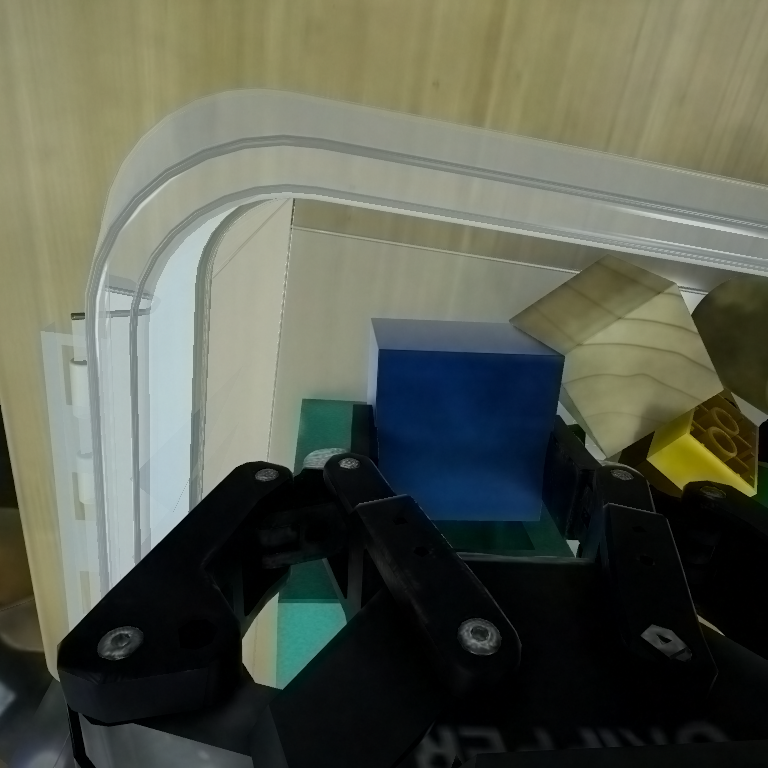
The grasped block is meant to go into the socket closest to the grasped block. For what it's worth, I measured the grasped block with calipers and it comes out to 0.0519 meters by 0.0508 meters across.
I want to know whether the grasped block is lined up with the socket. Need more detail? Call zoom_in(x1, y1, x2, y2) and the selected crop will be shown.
zoom_in(270, 240, 630, 600)
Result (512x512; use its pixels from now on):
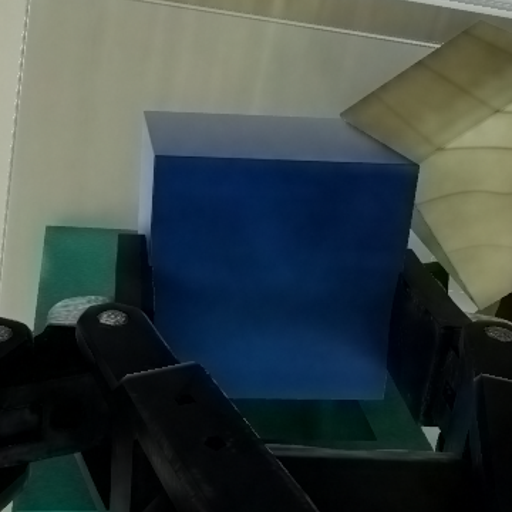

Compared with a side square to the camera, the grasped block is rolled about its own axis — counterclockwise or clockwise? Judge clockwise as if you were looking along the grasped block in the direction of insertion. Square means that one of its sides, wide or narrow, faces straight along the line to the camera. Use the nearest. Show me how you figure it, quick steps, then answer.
Across its leading end, its midline runs from [137, 341] to [348, 345]
Square to the camera, that would run from [139, 331] to [352, 355]
So it's rolled about 12° counterclockwise
=> counterclockwise

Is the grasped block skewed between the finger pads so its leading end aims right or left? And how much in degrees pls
0°

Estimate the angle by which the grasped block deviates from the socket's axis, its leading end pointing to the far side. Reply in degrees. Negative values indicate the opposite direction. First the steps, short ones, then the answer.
If it were straight, the grasped block would be seen about 56° from end-on
It's seen about 63° from end-on
Its back end leans 63 - 56 = 7° to the far side, so its leading end points to the near side
=> -7

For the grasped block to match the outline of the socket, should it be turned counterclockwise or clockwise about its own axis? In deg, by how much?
counterclockwise, 2°

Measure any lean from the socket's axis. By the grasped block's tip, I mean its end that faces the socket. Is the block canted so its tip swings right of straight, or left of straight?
Right

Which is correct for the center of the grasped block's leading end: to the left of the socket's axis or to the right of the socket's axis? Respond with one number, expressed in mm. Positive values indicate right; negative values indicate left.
0.5

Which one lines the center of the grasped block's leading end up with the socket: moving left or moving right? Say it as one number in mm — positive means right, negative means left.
-0.5
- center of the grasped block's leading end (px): [244, 343]
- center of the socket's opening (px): [238, 364]
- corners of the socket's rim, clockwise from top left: [126, 302], [314, 310], [377, 440], [137, 436]
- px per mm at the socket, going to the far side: 2.4
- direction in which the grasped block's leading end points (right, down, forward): [-0.05, 0.96, 0.29]
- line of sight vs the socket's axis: 54°
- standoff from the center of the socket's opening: 6.6 mm
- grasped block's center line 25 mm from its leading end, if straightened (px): [260, 253]
